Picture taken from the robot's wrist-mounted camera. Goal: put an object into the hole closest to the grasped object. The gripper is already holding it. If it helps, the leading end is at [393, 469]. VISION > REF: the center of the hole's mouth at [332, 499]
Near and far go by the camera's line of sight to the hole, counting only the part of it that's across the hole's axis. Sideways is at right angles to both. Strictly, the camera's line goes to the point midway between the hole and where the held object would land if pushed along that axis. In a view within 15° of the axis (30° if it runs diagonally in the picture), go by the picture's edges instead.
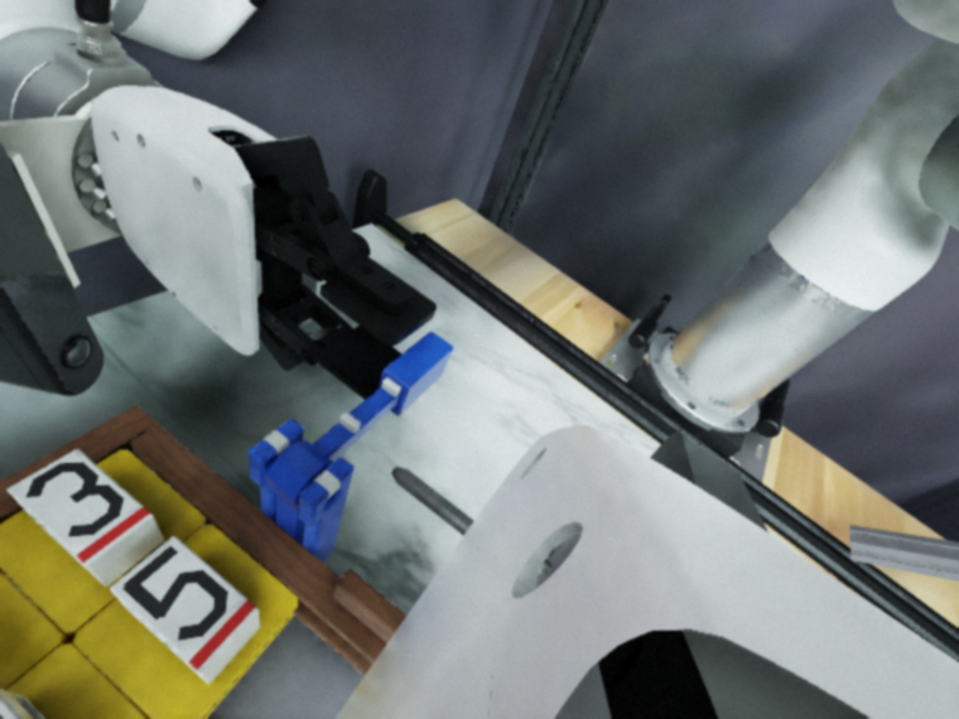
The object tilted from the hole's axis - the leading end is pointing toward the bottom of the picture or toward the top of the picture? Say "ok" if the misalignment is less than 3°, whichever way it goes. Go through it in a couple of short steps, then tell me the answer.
Leading end at [393, 469]
30 mm back along its center line: [462, 523]
If it were straight, that would be at [462, 523]
The difference has a component of 0.3 px toward the top of the picture
At about 3.09 px/mm, that's 0.3 / 3.09 = 0.1 mm
Its back end leans asin(0.1 / 30) = 0° that way
Answer: ok
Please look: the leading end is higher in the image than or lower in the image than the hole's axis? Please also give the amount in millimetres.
higher, 20.0 mm
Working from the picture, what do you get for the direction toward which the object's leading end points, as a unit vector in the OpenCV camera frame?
[-0.81, -0.57, 0.16]
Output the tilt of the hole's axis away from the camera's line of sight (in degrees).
77°
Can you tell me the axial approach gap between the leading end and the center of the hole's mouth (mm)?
10.6 mm
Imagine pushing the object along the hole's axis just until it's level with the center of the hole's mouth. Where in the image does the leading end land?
[370, 451]
